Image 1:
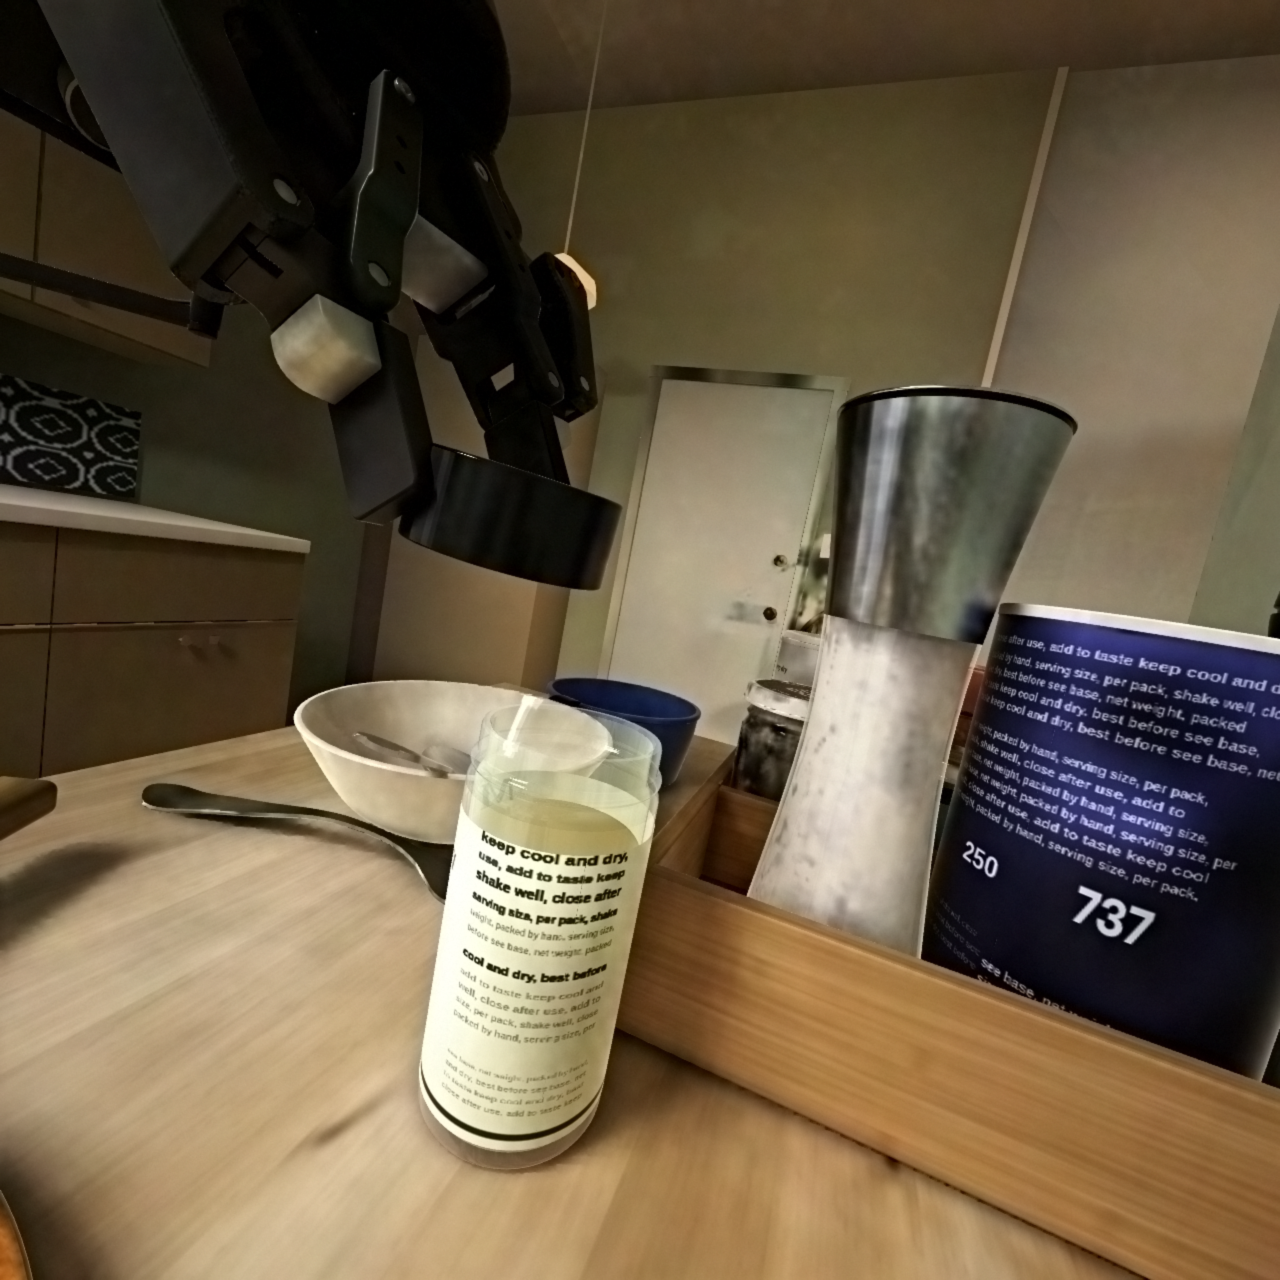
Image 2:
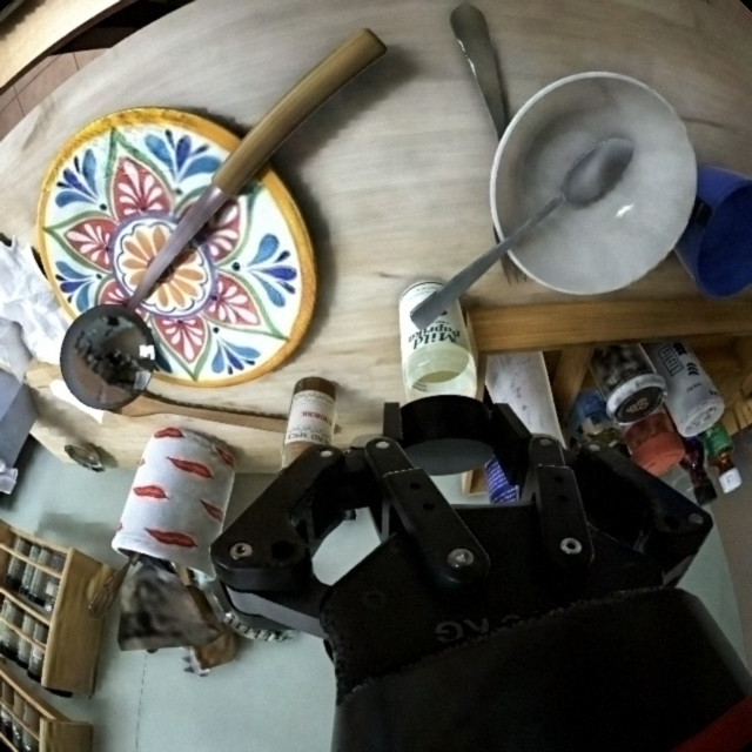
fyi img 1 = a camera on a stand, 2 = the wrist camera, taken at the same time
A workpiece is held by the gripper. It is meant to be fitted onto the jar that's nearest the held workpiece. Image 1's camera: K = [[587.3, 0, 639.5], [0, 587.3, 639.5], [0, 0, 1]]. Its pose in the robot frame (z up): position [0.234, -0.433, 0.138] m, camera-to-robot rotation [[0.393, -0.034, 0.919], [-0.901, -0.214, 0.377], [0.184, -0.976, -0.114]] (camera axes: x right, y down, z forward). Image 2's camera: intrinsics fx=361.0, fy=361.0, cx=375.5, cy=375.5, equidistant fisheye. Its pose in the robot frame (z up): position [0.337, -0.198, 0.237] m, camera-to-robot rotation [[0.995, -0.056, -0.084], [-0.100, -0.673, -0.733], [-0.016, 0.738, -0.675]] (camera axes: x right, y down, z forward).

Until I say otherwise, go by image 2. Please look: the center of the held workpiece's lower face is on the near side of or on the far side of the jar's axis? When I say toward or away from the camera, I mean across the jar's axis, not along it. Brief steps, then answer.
Image 2: leading end at (441, 420), jar at (441, 393)
Image 1: leading end at (504, 559), jar at (574, 729)
Let g be the gap along the axis, d the offset away from image 2's camera, and s the offset to the right in image 2
s ≈ -2.2 mm
In image 2 it looks 13.1 mm out along the axis: 0.78 g + 0.63 d = 13.1
In image 1 it looks -24.1 mm across the axis (right is positive): 0.94 d + 0.35 s = -24.1
Solving: g = 36.8 mm, d = -24.8 mm
Final answer: Near side

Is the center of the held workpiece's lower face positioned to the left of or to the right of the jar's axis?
Left

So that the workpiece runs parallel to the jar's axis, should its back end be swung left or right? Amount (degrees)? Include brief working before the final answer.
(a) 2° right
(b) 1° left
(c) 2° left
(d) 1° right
Leading end at (441, 420)
20 mm back along its center line: (444, 457)
If it were straight, that would be at (445, 455)
The difference has a component of 1.4 px left
At about 2.13 px/mm, that's 1.4 / 2.13 = 0.7 mm
Its back end leans asin(0.7 / 20) = 2° that way, so its leading end points right
Final answer: a

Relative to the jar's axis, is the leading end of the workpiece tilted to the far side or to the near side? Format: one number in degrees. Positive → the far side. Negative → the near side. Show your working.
Leading end at (441, 420)
20 mm back along its center line: (444, 457)
If it were straight, that would be at (445, 455)
The difference has a component of 2.7 px to the far side
At about 1.03 px/mm, that's 2.7 / 1.03 = 2.6 mm
Its back end leans asin(2.6 / 20) = 7° that way, so its leading end points to the near side
Final answer: -7
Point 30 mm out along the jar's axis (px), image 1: (596, 607)
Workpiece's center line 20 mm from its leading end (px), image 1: (525, 478)
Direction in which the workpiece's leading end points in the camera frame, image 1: [-0.30, 0.94, 0.18]
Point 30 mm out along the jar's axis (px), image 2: (447, 434)
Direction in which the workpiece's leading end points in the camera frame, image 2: [0.02, -0.82, 0.57]
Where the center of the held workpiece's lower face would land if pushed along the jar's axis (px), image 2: (434, 366)
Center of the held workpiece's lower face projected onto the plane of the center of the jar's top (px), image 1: (480, 706)

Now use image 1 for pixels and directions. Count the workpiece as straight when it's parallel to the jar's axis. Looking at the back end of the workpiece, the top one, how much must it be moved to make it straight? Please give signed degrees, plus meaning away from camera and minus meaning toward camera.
+5°
